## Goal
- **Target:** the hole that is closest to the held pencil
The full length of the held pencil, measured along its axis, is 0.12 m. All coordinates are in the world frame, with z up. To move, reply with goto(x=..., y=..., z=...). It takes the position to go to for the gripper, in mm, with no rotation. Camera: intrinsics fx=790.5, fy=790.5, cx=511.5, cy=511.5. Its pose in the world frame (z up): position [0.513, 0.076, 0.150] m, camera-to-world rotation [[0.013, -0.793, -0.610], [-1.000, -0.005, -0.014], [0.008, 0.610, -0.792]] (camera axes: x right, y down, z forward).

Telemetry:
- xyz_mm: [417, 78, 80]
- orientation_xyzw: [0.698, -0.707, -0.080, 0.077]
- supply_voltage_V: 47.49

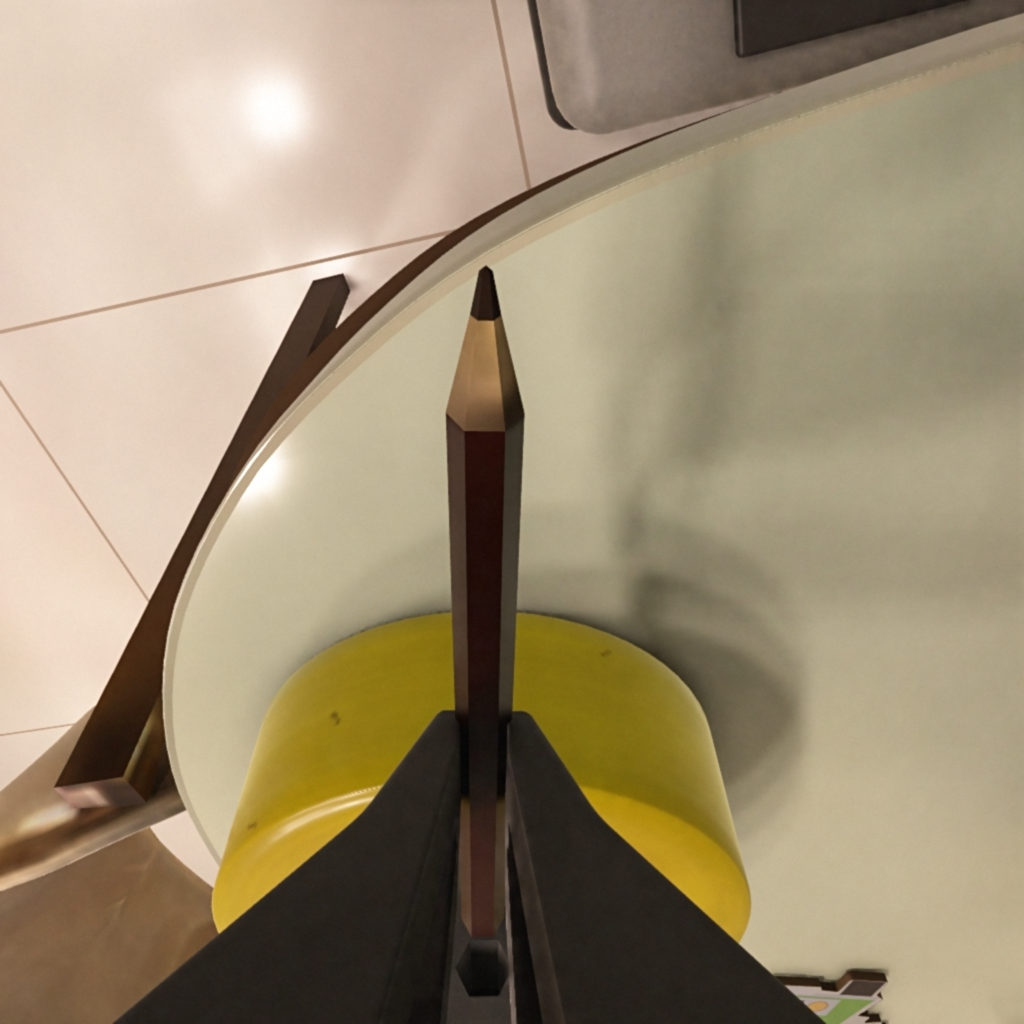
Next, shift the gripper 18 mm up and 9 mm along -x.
goto(x=408, y=78, z=98)
